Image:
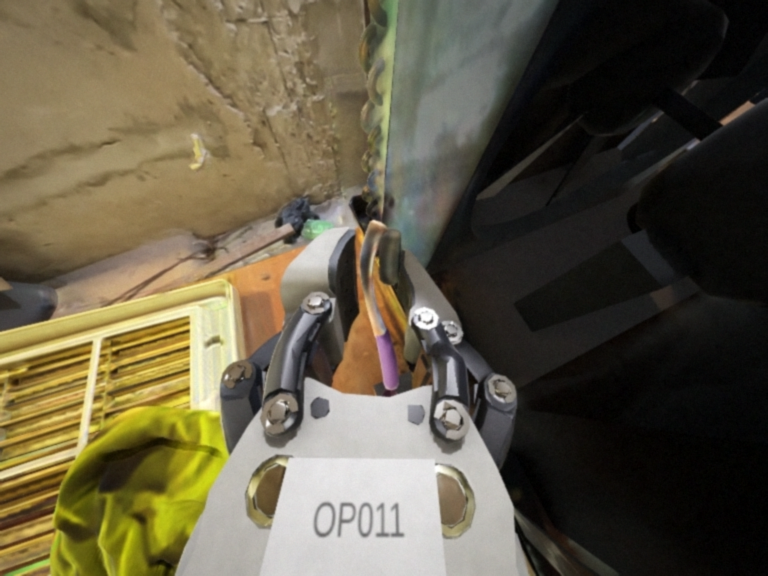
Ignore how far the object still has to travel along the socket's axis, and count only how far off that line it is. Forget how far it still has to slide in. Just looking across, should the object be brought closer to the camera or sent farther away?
closer

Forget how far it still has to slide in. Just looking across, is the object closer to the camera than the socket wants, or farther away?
farther away

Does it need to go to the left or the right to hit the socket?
left

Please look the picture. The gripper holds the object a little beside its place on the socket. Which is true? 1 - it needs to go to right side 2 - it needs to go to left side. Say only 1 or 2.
2

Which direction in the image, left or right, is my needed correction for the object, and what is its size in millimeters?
Left, 3 mm
